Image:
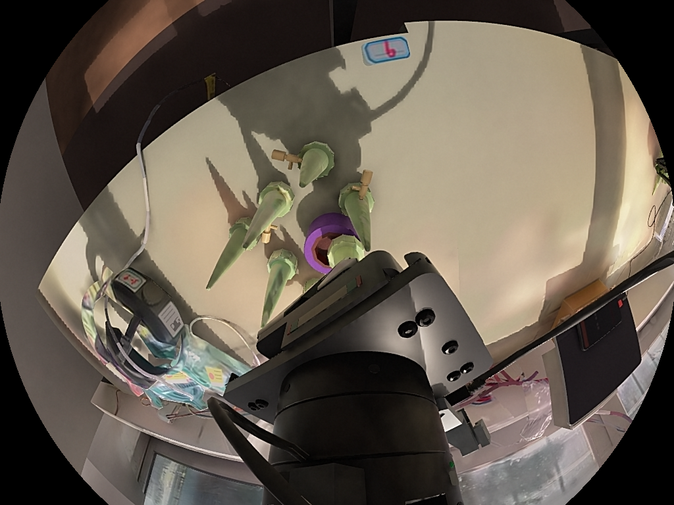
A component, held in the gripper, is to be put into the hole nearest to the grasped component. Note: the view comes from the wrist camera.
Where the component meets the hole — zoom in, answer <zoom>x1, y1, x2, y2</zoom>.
<zoom>290, 190, 400, 300</zoom>
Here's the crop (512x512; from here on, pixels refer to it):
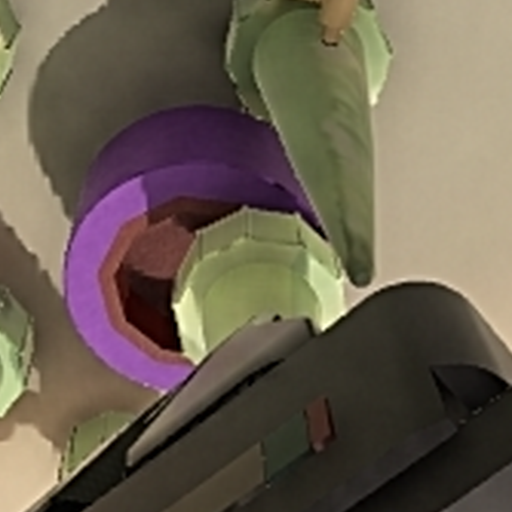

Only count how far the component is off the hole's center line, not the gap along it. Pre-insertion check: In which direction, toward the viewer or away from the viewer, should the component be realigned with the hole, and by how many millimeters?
Away from the viewer, 2.7 mm

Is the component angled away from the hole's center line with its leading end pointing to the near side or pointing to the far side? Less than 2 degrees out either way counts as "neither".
far side

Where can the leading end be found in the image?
[259, 284]

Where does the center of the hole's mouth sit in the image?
[198, 286]

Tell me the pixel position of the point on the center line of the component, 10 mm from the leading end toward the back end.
[260, 306]

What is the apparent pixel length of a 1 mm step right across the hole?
5.1

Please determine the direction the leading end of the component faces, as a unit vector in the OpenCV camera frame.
[0.01, -0.39, 0.92]

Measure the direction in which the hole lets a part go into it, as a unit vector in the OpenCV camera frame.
[-0.01, -0.51, 0.86]

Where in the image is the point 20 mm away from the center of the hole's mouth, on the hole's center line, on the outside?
[197, 343]

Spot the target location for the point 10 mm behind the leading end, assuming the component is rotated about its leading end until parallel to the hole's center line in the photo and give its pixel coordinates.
[261, 312]

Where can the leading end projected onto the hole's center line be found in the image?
[198, 298]

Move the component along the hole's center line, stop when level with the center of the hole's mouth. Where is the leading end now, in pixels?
[258, 272]
